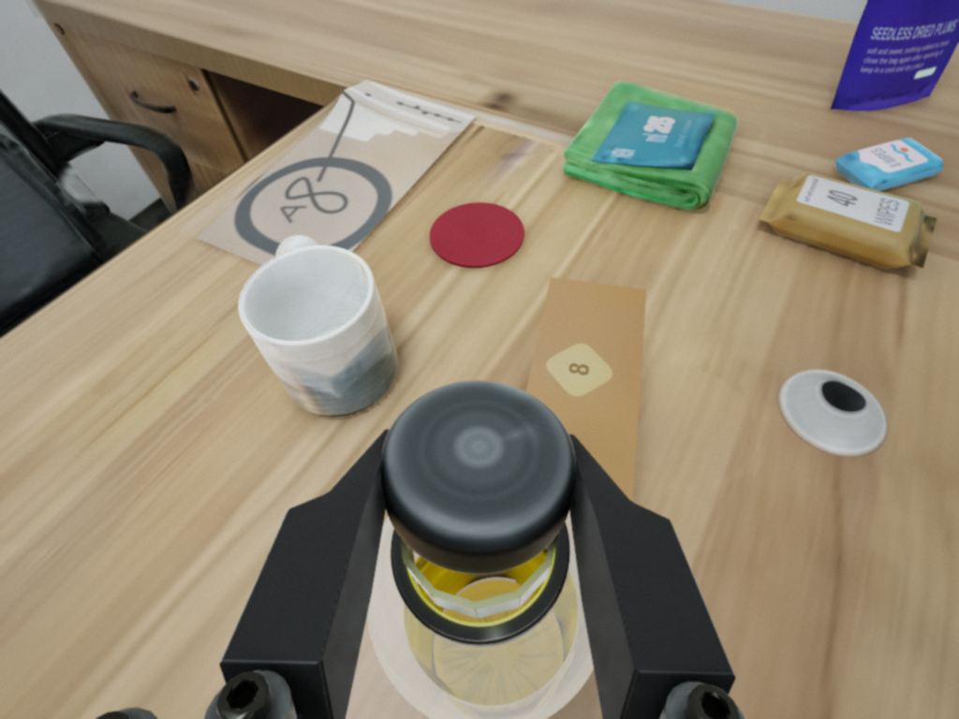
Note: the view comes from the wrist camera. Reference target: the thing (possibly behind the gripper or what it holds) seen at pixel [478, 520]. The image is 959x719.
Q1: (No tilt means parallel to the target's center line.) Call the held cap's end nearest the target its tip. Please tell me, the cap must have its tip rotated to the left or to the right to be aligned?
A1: To the right.
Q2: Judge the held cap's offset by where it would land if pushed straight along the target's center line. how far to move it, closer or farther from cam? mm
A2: closer, 8 mm
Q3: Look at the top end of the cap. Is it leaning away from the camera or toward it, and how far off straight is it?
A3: Away from the camera, 7 degrees
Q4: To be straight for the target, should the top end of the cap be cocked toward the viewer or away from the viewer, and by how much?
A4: Toward the viewer, 7°
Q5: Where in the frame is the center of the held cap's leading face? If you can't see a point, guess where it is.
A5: x=477, y=481
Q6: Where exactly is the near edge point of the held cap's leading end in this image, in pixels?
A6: x=492, y=574
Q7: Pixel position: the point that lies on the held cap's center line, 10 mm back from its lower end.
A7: x=478, y=455
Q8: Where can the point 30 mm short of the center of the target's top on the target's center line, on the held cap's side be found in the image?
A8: x=469, y=461
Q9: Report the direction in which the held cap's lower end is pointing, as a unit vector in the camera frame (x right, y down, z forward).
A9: [-0.02, 0.69, 0.72]
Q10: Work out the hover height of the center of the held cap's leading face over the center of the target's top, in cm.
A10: 0.3 cm
